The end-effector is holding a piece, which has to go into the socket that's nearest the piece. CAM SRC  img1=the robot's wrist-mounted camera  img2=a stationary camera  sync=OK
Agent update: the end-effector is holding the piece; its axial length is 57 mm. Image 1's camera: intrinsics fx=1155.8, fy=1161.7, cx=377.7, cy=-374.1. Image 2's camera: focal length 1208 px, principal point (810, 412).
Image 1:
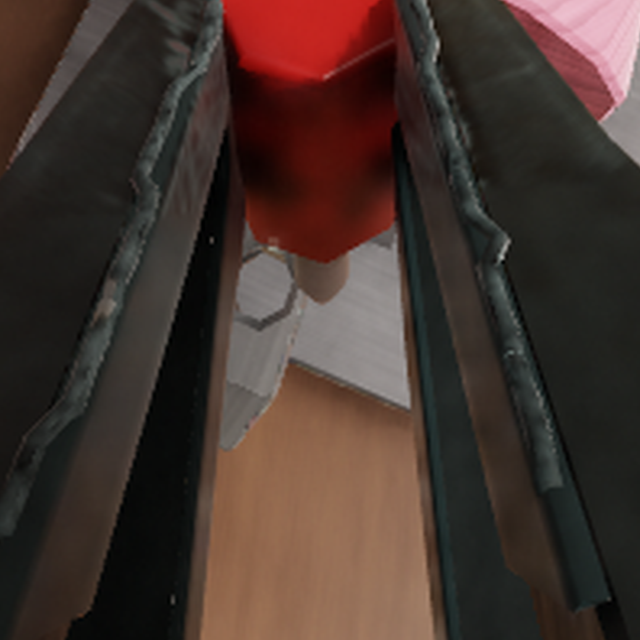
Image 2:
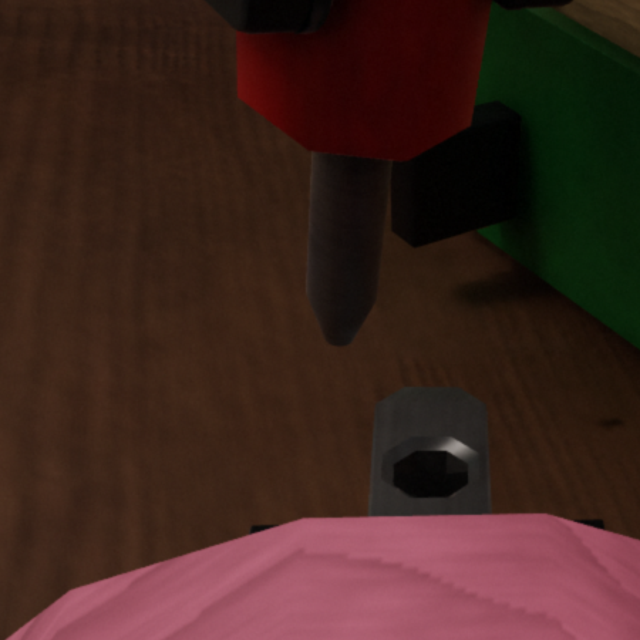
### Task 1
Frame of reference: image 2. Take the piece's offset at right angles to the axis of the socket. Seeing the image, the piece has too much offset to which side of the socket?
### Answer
The left
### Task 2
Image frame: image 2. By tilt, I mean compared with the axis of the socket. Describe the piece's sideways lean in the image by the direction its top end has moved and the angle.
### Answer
Right, 5°
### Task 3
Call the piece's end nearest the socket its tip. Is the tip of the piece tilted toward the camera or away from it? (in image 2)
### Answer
away
